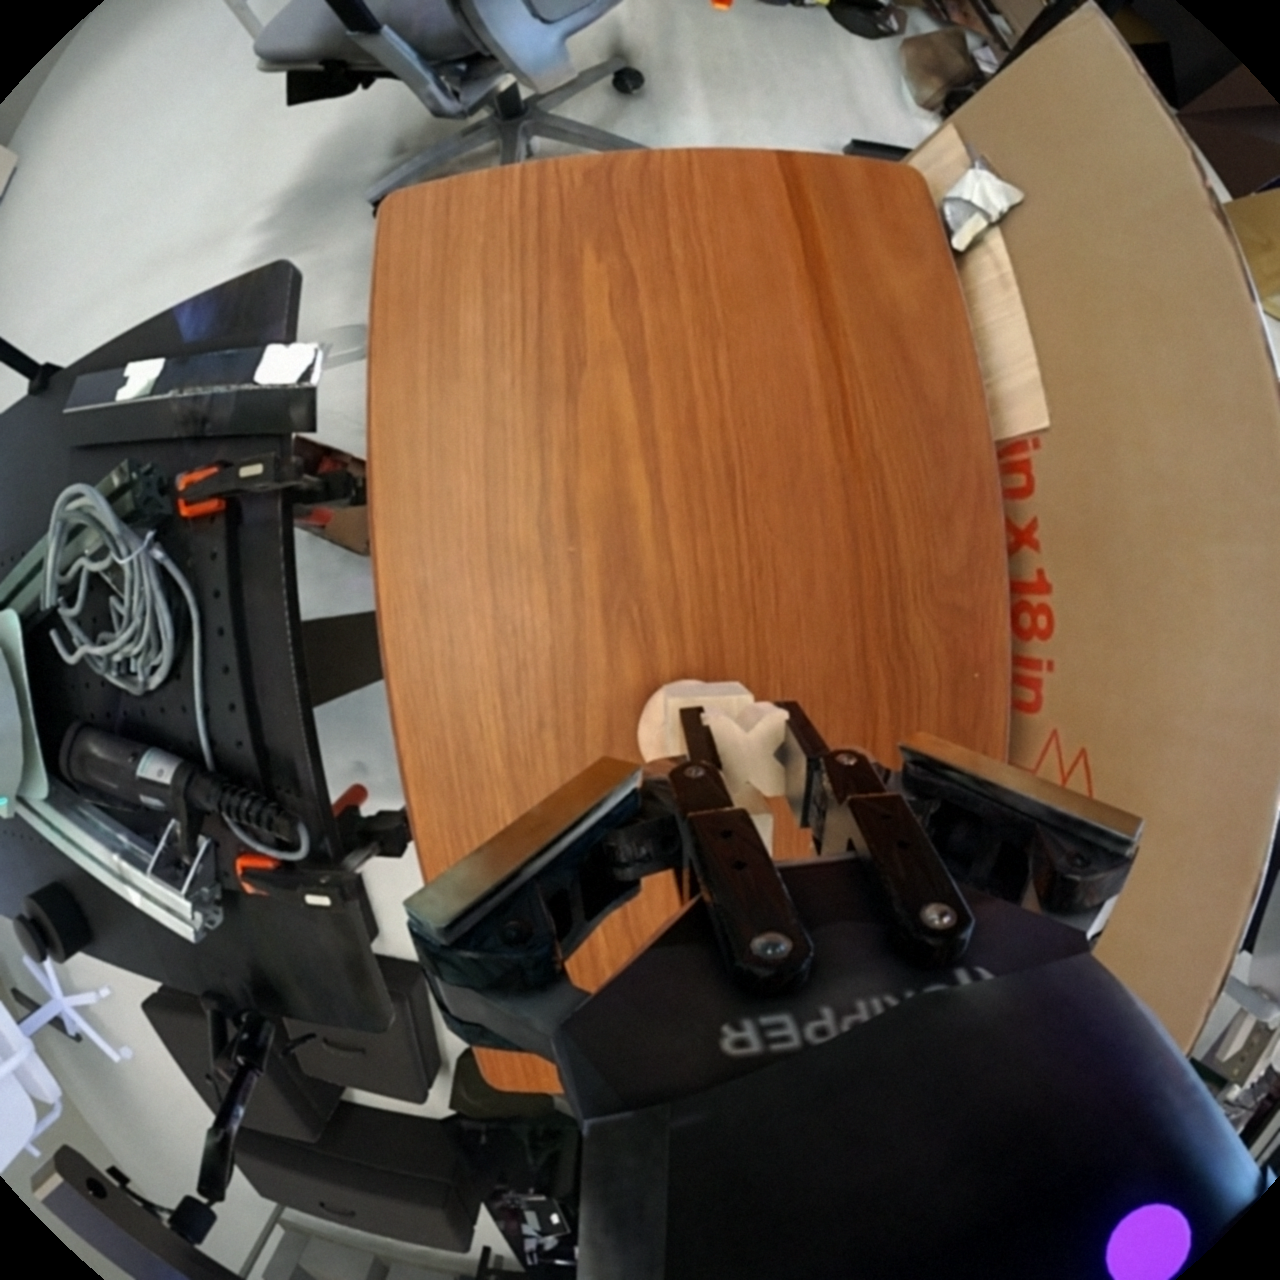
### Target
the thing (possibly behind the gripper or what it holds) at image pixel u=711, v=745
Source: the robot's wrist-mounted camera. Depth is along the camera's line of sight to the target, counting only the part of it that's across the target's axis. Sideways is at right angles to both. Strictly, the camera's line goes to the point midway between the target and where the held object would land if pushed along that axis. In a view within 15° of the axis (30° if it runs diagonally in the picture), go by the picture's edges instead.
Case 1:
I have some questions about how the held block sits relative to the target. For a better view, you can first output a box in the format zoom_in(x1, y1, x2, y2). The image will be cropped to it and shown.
zoom_in(590, 580, 860, 850)
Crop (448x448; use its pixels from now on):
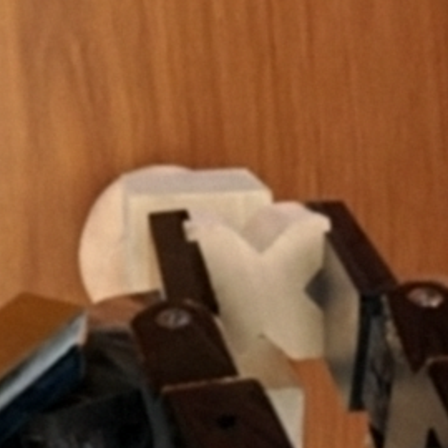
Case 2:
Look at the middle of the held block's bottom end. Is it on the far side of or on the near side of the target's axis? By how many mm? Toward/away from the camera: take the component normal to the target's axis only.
2.7 mm to the near side
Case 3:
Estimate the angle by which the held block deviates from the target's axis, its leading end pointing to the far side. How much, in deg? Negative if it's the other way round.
+4.4
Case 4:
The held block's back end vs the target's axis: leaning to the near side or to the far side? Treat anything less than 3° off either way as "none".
Near side
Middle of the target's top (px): [202, 275]
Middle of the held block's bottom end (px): [236, 268]
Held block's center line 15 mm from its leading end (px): [250, 283]
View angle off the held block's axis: 14.0°
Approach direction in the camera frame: [0.01, -0.09, 1.00]
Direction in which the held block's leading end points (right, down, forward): [-0.01, 0.00, 1.00]
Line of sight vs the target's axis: 17.3°
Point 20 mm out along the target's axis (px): [214, 304]
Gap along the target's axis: 14.6 mm
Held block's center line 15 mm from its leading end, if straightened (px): [249, 290]
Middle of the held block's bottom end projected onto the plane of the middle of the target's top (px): [226, 249]
